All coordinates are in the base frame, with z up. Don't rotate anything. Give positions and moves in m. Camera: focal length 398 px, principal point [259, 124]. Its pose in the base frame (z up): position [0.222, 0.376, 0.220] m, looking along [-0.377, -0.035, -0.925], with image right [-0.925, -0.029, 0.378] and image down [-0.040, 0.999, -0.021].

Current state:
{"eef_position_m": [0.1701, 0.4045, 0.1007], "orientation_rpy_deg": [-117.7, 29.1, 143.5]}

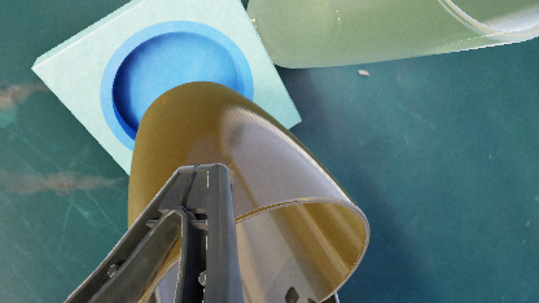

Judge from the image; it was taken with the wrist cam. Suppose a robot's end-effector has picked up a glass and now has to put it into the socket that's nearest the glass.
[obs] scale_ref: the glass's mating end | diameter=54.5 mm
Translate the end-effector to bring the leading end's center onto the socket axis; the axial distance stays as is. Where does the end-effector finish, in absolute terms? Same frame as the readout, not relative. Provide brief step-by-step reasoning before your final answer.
Now at [0.1701, 0.4045, 0.1007]
Move by [0.0052, -0.0086, 0.0041]
x: 0.1701 + 0.0052 = 0.1753
y: 0.4045 - 0.0086 = 0.3959
z: 0.1007 + 0.0041 = 0.1048
Final answer: [0.1753, 0.3959, 0.1048]
